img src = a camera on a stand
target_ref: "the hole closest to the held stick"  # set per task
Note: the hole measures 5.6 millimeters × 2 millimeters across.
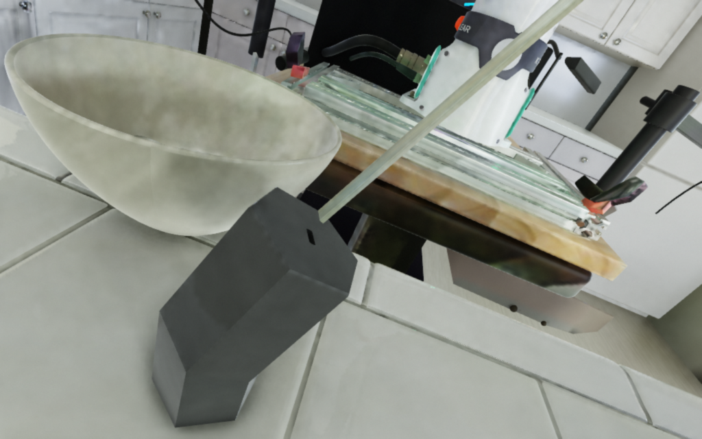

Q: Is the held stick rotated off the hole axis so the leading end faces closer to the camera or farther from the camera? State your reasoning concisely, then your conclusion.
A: If it were straight, the held stick would be seen about 67° from end-on
It's seen about 71° from end-on
Its back end leans 71 - 67 = 4° farther from the camera, so its leading end points closer to the camera
Final answer: Closer

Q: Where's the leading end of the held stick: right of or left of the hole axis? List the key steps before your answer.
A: Leading end at x=320, y=216, hole at x=310, y=236
Gap along the axis ≈ 6.5 mm
Pushed straight in, it lands at x=303, y=233
Its miss has a component of 6.8 px left
Scale that way ≈ 3.94 px/mm
Offset = 6.8 / 3.94 = 1.7 mm
Final answer: Left

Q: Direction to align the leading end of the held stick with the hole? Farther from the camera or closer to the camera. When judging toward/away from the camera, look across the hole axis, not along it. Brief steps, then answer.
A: Leading end at x=320, y=216, hole at x=310, y=236
Gap along the axis ≈ 6.5 mm
Pushed straight in, it lands at x=303, y=233
Its miss has a component of 2.8 px closer to the camera
Scale that way ≈ 1.77 px/mm
Offset = 2.8 / 1.77 = 1.6 mm
Final answer: Farther

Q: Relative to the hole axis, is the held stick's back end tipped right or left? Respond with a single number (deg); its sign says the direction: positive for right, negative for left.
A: 4

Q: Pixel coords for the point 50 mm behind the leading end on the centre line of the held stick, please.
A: x=493, y=67

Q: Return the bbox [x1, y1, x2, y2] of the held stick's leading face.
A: [318, 210, 323, 223]

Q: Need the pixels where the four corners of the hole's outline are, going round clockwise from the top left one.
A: x=306, y=228, x=311, y=231, x=315, y=245, x=309, y=242

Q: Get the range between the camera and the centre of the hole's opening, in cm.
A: 8.9 cm

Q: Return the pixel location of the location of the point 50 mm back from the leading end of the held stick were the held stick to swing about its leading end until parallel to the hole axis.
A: x=484, y=49

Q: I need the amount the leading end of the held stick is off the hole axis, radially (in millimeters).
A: 2.3 mm
